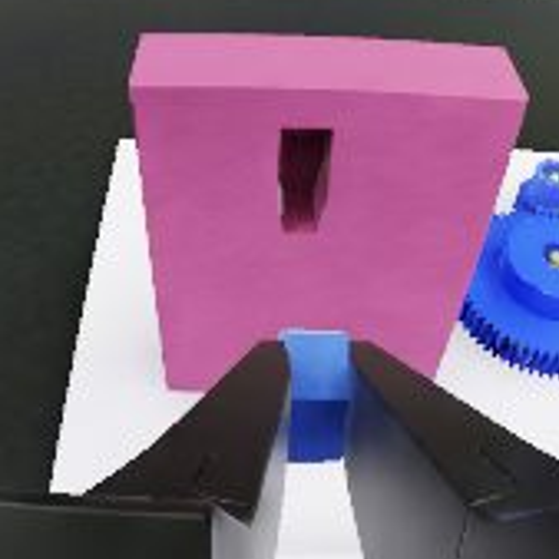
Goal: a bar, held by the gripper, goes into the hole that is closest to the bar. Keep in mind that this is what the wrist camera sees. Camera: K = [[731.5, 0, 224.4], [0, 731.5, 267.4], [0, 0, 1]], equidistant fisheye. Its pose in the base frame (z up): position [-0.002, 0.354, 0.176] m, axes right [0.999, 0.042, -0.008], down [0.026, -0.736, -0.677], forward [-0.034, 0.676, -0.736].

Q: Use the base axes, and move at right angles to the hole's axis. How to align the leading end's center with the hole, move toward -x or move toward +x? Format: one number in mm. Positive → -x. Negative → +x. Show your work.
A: Move to the right ≈ 0.2 mm, along [0.99, 0.00, 0.11]
Move further from the camera ≈ -0.1 mm, along [0.11, 0.00, -0.99]
x: 0.2 × 0.99 + -0.1 × 0.11 = 0.2 mm
Final answer: -0.2
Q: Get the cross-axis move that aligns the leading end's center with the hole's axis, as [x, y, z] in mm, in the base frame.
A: [0.2, 0.0, 0.1]
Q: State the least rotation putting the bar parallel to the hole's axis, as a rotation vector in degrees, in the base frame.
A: [-16, 0, -1]
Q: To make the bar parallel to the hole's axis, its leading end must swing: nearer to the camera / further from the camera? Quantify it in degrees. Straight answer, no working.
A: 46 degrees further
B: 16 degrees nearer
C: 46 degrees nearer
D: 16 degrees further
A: D
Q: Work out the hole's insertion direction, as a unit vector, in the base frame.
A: [0.00, 1.00, 0.00]
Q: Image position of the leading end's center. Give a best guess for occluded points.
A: (309, 327)
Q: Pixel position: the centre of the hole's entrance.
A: (303, 183)
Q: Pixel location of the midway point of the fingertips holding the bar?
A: (305, 373)
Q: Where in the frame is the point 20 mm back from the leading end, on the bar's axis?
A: (311, 449)
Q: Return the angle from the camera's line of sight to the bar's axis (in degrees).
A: 68 degrees
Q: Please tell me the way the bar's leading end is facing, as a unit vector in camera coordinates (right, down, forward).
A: [0.02, -0.90, 0.44]
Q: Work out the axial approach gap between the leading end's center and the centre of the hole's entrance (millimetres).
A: 35.1 mm
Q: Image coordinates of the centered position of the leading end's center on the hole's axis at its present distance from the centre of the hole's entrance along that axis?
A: (310, 327)
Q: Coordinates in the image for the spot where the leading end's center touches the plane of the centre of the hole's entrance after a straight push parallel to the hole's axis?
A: (302, 184)
